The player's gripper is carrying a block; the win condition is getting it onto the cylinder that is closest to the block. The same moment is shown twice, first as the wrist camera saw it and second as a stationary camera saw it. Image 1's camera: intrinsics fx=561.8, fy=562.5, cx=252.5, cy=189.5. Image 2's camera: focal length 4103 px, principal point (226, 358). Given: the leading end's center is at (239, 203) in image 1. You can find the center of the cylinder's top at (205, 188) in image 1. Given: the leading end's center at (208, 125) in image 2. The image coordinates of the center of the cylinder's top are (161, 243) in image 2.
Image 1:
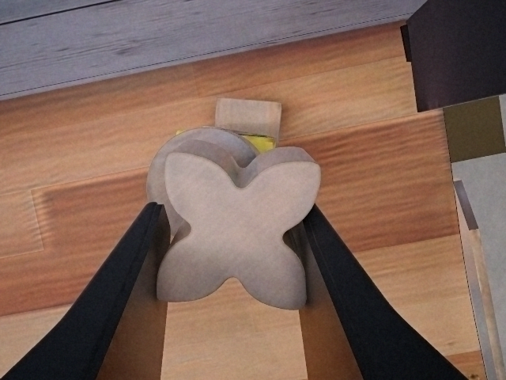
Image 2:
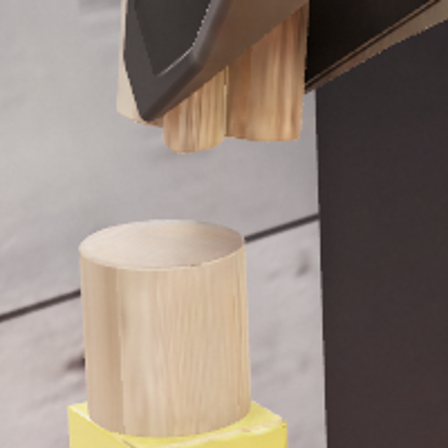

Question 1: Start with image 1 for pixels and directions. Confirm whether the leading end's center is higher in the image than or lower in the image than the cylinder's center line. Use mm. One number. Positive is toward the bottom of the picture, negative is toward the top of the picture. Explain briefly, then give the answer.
Leading end at (239, 203), cylinder at (205, 188)
Gap along the axis ≈ 19.3 mm
Pushed straight on, it lands at (245, 194)
Its miss has a component of 6.5 px toward the bottom of the picture
Scale that way ≈ 4.29 px/mm
Offset = 6.5 / 4.29 = 1.5 mm
Answer: 1.5
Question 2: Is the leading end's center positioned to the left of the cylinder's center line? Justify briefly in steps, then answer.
Leading end at (239, 203), cylinder at (205, 188)
Gap along the axis ≈ 19.3 mm
Pushed straight on, it lands at (245, 194)
Its miss has a component of 39.6 px right
Scale that way ≈ 4.28 px/mm
Offset = 39.6 / 4.28 = 9.3 mm
Answer: no
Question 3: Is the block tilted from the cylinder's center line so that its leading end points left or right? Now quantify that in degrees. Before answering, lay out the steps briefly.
Leading end at (239, 203)
20 mm back along its center line: (237, 227)
If it were straight, that would be at (230, 216)
The difference has a component of 6.5 px right
At about 6.11 px/mm, that's 6.5 / 6.11 = 1.1 mm
Its rear end leans asin(1.1 / 20) = 3° that way, so its leading end points left
Answer: left, 3°
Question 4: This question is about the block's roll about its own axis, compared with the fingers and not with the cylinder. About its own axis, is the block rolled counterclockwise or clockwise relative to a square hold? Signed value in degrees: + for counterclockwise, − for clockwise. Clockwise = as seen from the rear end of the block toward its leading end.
-5
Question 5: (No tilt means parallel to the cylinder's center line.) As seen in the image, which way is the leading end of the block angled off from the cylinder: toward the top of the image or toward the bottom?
top
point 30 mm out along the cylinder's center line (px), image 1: (183, 201)
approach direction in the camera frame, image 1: [0.05, -0.08, 1.00]
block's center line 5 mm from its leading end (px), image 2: (209, 97)
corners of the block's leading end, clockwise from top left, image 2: (110, 112), (237, 97), (306, 140), (176, 155)
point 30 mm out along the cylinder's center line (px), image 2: (154, 72)
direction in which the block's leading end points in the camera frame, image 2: [-0.05, 0.93, 0.37]
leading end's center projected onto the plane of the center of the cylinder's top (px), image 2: (212, 235)
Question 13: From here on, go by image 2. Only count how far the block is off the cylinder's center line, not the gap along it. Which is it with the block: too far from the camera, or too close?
Too far from the camera, 3.6 mm.
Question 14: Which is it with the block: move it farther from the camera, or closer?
Move it closer to the camera, 3.6 mm.
